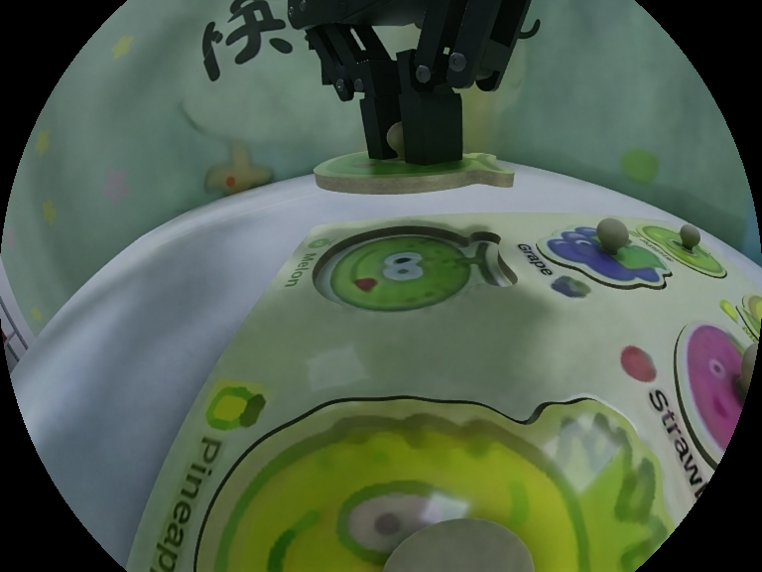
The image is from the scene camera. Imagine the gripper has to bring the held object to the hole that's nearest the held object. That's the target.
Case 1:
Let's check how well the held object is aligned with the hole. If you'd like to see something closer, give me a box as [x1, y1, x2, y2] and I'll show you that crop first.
[200, 10, 590, 400]
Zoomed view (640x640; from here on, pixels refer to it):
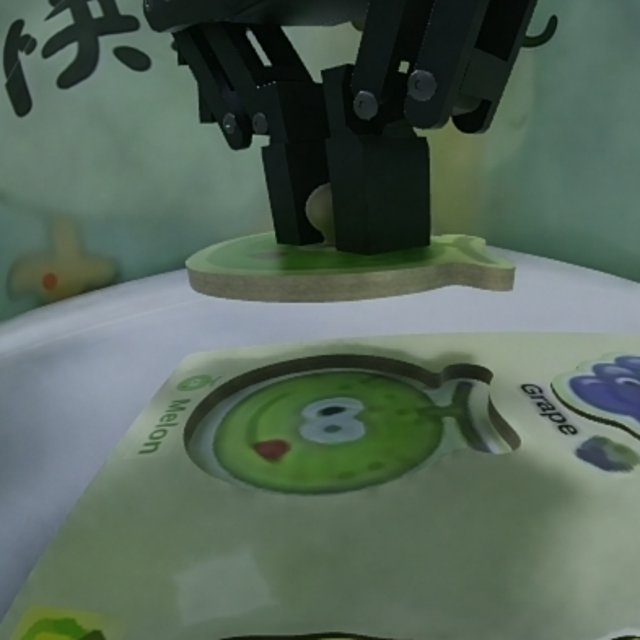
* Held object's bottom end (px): (357, 261)
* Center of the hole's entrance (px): (357, 400)
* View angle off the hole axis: 65°
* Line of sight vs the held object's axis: 79°
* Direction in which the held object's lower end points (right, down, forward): [0.07, 0.80, 0.59]
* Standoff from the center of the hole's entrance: 24.0 mm
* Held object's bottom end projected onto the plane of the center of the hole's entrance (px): (364, 375)

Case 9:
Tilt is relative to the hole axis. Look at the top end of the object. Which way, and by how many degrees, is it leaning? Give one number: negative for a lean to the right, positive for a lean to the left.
-3°

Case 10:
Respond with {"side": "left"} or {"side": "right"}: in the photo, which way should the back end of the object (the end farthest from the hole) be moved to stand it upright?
{"side": "left"}

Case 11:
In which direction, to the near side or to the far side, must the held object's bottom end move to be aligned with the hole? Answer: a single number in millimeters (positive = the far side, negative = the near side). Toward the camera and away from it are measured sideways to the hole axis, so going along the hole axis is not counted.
-12.3

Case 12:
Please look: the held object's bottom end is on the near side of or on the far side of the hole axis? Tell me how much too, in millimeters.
12.3 mm to the far side

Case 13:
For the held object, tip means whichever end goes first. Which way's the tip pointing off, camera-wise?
Away from the camera.

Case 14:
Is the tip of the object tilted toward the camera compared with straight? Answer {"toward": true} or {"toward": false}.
{"toward": false}
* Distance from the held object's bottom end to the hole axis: 12.4 mm
